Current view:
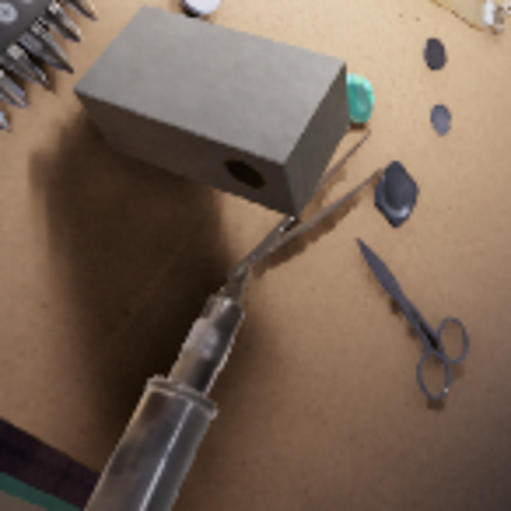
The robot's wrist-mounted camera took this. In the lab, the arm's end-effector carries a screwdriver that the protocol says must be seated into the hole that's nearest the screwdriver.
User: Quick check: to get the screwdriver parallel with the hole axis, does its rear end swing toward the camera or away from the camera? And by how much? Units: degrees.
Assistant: Away, 6°

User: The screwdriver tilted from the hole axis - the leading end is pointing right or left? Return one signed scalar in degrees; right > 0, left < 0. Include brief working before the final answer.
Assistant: Leading end at x=249, y=260
50 mm back along its center line: x=161, y=440
If it were straight, that would be at x=149, y=434
The difference has a component of 12.3 px right
At about 4.23 px/mm, that's 12.3 / 4.23 = 2.9 mm
Its rear end leans asin(2.9 / 50) = 3° that way, so its leading end points left
Answer: -3

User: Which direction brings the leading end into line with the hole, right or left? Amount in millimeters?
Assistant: Left, 12.9 mm
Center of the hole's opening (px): x=244, y=174
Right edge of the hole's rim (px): x=264, y=185
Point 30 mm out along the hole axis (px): x=183, y=271
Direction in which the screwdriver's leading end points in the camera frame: [0.37, -0.79, 0.50]
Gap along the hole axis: 14.8 mm
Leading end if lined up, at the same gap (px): x=216, y=219
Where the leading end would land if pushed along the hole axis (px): x=274, y=216
